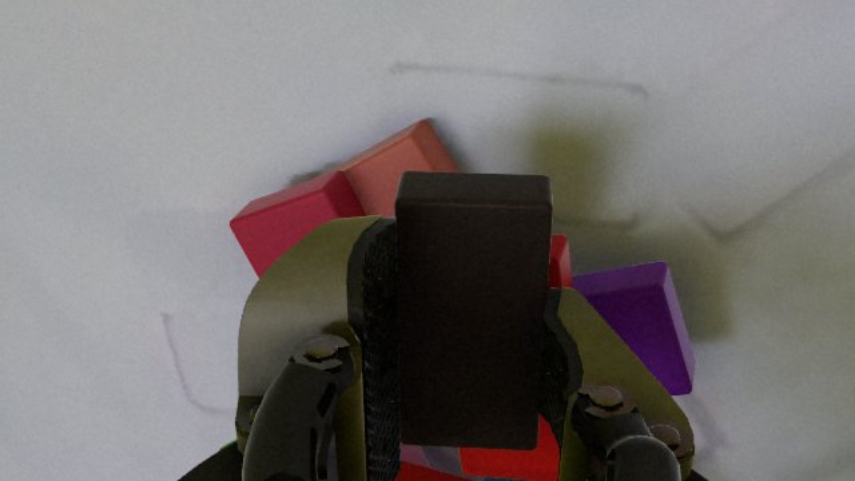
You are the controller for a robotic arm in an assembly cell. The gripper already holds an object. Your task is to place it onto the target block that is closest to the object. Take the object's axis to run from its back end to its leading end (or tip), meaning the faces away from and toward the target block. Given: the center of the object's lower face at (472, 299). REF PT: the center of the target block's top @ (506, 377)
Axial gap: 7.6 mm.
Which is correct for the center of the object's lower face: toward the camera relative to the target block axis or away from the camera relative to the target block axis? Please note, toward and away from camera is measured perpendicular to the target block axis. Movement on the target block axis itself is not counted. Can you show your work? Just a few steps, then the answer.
Leading end at (472, 299), target block at (506, 377)
Gap along the axis ≈ 7.6 mm
Pushed straight on, it lands at (481, 281)
Its miss has a component of 77.0 px toward the camera
Scale that way ≈ 3.71 px/mm
Offset = 77.0 / 3.71 = 20.8 mm
Final answer: toward
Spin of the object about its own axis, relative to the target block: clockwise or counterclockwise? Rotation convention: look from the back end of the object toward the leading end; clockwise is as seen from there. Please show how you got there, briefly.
Across its leading end, its midline runs from (402, 297) to (543, 302)
Matched to the target block, that would run from (403, 306) to (543, 292)
So it's rolled about 9° clockwise
Final answer: clockwise
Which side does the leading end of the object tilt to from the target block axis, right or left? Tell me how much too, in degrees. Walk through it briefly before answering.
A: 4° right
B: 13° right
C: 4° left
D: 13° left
Leading end at (472, 299)
10 mm back along its center line: (471, 326)
If it were straight, that would be at (460, 324)
The difference has a component of 10.8 px right
At about 4.99 px/mm, that's 10.8 / 4.99 = 2.2 mm
Its back end leans asin(2.2 / 10) = 13° that way, so its leading end points left
Final answer: D
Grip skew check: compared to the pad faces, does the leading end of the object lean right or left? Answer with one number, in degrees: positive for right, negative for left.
0
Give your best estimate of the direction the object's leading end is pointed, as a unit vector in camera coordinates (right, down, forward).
[0.07, -0.50, 0.86]
